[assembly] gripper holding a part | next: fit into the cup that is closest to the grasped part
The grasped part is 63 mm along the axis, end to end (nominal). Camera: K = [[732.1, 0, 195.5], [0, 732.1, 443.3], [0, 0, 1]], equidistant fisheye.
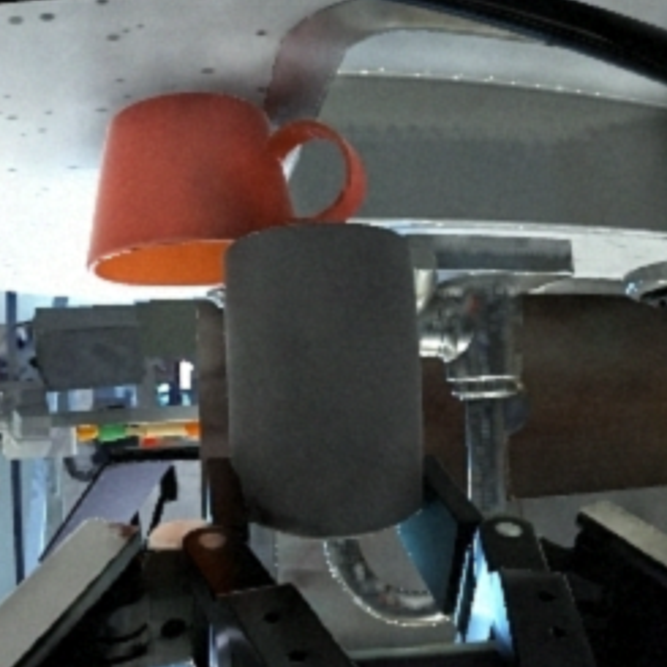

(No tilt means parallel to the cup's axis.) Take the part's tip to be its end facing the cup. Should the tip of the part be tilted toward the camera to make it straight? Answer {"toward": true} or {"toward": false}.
{"toward": true}
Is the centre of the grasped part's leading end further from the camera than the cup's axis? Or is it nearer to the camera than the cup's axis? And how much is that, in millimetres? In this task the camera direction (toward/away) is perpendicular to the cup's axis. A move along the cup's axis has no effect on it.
Hard to tell from this view: somewhere between 37.0 mm nearer and 23.0 mm nearer. A closer look or another angle would help.
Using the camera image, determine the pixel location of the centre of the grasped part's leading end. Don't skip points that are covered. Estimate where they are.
[317, 250]
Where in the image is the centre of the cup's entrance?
[195, 267]
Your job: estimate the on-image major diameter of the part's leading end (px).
190 px
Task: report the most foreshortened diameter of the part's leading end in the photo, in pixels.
53 px
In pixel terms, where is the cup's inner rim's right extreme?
[298, 262]
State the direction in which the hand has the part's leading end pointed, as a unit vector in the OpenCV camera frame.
[-0.03, -1.00, 0.03]
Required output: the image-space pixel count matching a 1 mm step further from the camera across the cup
0.8
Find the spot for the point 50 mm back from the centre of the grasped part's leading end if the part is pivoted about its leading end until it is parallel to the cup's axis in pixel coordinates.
[329, 471]
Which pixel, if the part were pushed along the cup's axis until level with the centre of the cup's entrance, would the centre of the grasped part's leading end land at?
[316, 236]
